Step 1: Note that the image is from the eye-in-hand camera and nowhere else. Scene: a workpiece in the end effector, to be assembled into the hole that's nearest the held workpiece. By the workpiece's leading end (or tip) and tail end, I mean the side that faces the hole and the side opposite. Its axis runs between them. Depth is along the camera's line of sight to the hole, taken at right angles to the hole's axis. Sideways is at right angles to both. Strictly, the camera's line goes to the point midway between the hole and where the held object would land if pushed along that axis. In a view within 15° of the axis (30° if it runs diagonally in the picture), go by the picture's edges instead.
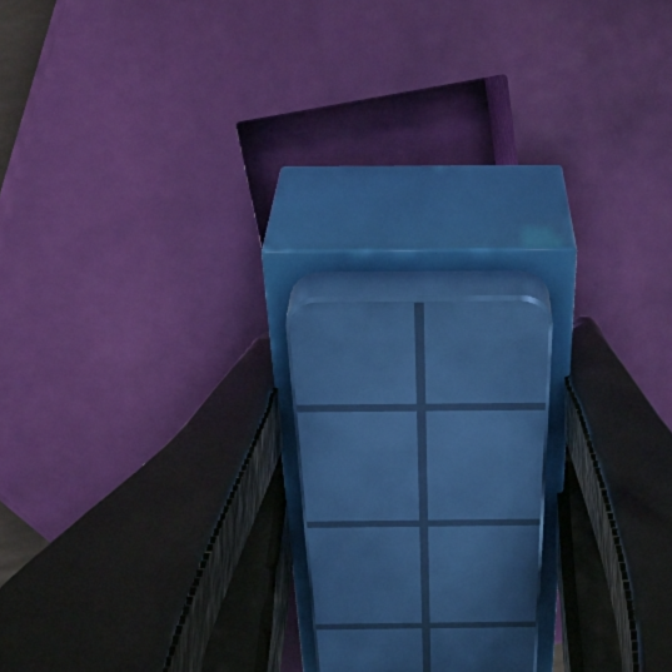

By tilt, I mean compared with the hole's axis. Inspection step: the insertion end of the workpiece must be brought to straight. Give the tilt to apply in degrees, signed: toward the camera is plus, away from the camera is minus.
-6.9°

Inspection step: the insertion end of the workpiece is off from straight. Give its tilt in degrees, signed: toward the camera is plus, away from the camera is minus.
6.9°

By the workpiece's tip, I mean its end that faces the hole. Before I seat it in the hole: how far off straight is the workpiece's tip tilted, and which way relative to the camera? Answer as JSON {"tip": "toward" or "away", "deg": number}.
{"tip": "toward", "deg": 6.9}

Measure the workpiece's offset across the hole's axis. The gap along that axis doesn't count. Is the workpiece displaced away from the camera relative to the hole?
Yes

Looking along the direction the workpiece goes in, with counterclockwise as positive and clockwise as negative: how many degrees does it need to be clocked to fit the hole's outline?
6.6°

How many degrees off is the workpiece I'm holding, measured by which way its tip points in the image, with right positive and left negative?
13.8°

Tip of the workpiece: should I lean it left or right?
Left.
